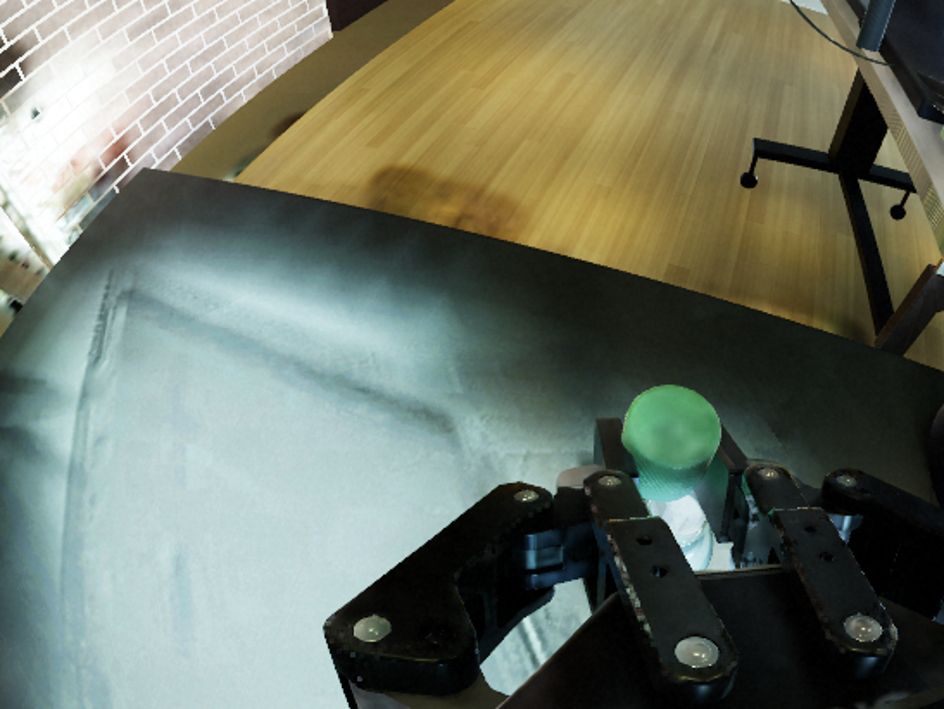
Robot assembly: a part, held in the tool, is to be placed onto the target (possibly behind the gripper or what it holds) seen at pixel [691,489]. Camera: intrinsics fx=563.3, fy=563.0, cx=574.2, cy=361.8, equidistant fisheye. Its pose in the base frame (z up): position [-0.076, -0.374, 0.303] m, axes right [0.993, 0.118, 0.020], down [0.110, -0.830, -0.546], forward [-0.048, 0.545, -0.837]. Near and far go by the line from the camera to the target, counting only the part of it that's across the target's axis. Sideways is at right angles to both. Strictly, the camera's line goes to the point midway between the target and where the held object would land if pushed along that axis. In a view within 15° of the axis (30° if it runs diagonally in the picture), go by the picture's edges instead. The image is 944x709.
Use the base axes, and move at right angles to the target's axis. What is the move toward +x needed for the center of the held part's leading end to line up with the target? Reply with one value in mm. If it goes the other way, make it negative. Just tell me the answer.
13.4

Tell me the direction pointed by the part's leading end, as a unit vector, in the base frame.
[0.00, -0.05, -1.00]

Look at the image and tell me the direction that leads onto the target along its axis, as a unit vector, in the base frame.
[0.00, 0.00, -1.00]

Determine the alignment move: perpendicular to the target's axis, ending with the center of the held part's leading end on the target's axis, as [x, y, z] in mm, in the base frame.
[13.4, 1.3, 0.0]

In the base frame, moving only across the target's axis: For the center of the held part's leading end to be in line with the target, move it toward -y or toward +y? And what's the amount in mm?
+y, 1.3 mm

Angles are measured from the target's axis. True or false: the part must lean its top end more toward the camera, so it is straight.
True
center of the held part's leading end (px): (660,462)
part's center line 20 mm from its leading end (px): (672,429)
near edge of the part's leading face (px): (642,498)
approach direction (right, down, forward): [-0.02, 0.55, 0.84]
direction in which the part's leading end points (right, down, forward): [-0.03, 0.58, 0.81]
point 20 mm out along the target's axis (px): (704,465)
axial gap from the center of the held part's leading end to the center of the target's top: 21.7 mm
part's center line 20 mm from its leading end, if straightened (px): (672,432)
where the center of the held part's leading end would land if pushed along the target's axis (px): (650,488)
